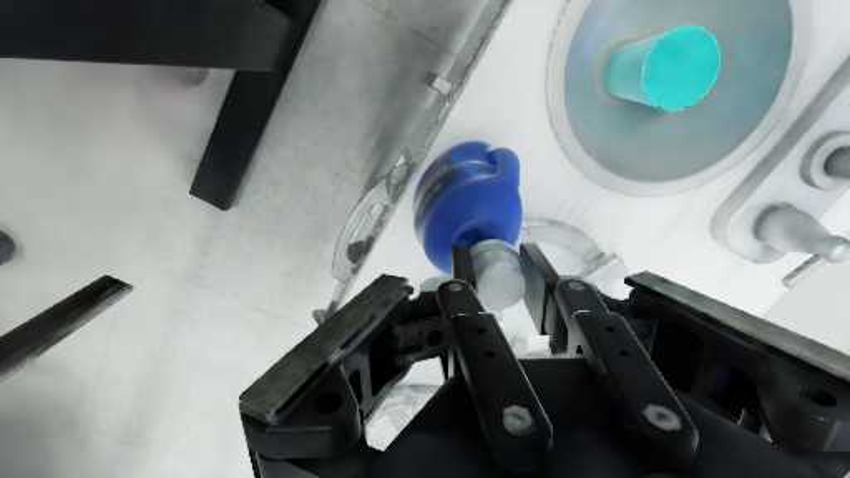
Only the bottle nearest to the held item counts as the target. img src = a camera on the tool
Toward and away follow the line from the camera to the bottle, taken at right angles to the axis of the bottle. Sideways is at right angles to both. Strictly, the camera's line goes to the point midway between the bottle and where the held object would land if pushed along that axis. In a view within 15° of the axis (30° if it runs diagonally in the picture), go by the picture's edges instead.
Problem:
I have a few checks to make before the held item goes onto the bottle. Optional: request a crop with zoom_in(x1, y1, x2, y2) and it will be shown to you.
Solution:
zoom_in(390, 200, 560, 370)
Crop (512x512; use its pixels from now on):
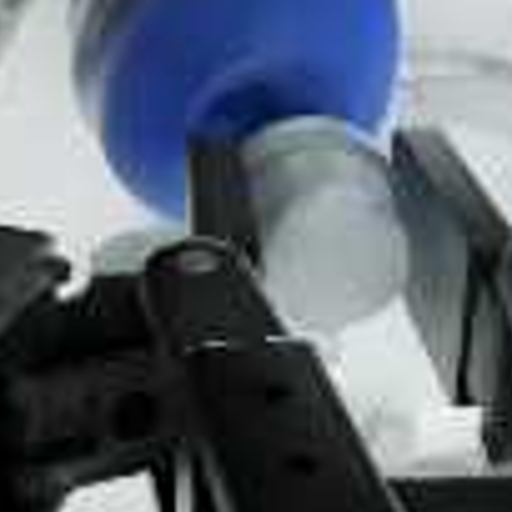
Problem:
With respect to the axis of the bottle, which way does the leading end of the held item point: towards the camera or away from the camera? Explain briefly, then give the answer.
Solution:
If it were straight, the held item would be seen about 28° from end-on
It's seen about 24° from end-on
Its back end leans 28 - 24 = 4° towards the camera, so its leading end points away from the camera
=> Away
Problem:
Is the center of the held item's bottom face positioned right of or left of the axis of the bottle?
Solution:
Right
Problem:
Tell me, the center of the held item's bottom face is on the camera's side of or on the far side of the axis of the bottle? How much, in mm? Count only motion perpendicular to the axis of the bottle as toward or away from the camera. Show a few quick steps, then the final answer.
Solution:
Leading end at [307, 194], bottle at [268, 158]
Gap along the axis ≈ 4.1 mm
Pushed straight on, it lands at [302, 182]
Its miss has a component of 34.4 px away from the camera
Scale that way ≈ 6.14 px/mm
Offset = 34.4 / 6.14 = 5.6 mm
=> Far side, 5.6 mm
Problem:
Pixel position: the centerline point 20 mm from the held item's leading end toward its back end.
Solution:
[331, 252]
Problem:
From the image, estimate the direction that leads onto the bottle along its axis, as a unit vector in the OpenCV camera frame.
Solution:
[-0.03, -0.37, 0.93]
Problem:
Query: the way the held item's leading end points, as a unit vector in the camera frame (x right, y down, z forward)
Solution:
[0.00, -0.31, 0.95]
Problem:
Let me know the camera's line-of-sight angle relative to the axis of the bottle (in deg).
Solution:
25°
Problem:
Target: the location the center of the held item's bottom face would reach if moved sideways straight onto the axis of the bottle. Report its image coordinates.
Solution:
[272, 170]
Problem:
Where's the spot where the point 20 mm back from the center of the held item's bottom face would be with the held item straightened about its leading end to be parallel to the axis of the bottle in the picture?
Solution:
[334, 261]
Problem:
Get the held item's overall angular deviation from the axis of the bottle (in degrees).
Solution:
4°
